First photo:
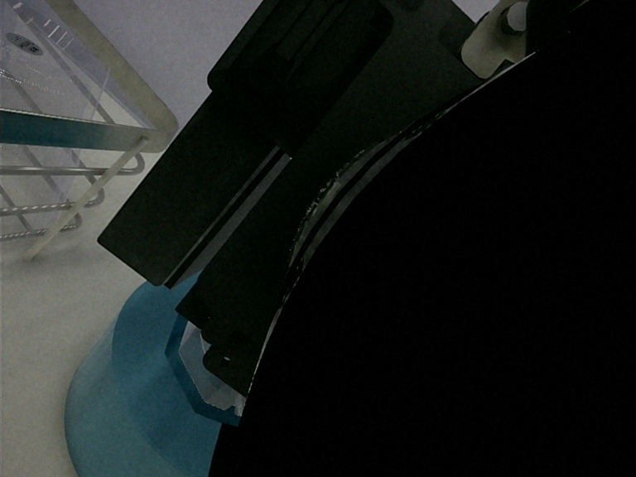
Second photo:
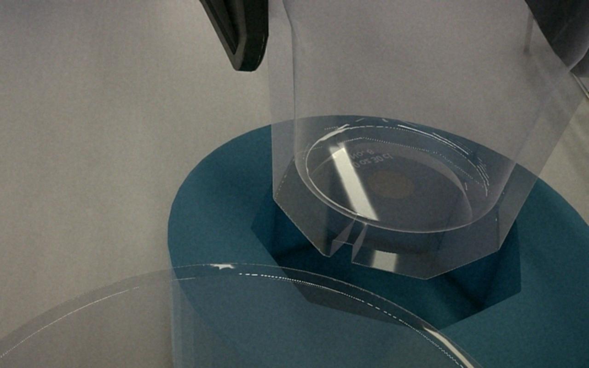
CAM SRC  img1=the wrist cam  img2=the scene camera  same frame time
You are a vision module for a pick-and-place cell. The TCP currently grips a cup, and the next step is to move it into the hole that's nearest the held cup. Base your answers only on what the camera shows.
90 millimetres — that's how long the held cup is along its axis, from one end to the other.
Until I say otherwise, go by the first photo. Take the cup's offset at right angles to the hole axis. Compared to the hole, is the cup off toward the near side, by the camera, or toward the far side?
Toward the near side, 4.1 mm.

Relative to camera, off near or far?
Near

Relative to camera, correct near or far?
Far
